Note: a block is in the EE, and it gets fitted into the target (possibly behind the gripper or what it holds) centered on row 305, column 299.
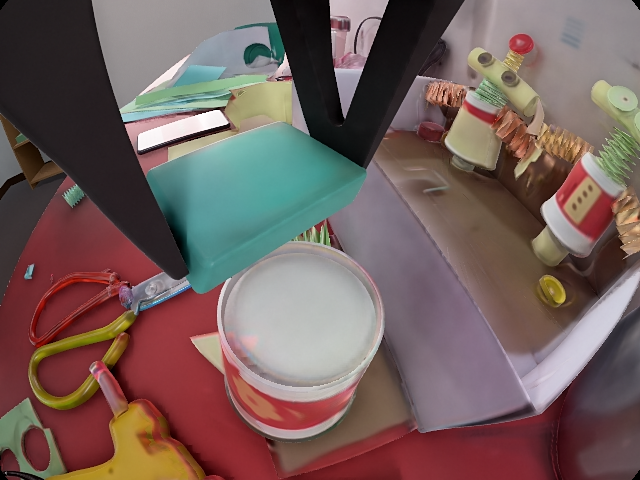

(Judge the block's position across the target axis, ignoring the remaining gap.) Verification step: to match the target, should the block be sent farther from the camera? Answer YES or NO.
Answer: NO
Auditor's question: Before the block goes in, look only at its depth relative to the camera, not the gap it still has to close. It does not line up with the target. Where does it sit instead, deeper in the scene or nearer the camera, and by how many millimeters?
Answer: Deeper in the scene, 16.9 mm
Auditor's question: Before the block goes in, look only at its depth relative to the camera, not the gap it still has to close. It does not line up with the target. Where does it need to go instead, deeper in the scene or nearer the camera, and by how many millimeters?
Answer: Nearer the camera, 16.9 mm
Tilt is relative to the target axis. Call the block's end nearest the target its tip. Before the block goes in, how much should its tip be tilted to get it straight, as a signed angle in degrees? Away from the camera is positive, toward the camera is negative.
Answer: -2°
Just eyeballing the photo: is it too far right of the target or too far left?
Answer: It's too far left.
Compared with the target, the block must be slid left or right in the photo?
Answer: Right
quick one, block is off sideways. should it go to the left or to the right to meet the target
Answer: to the right
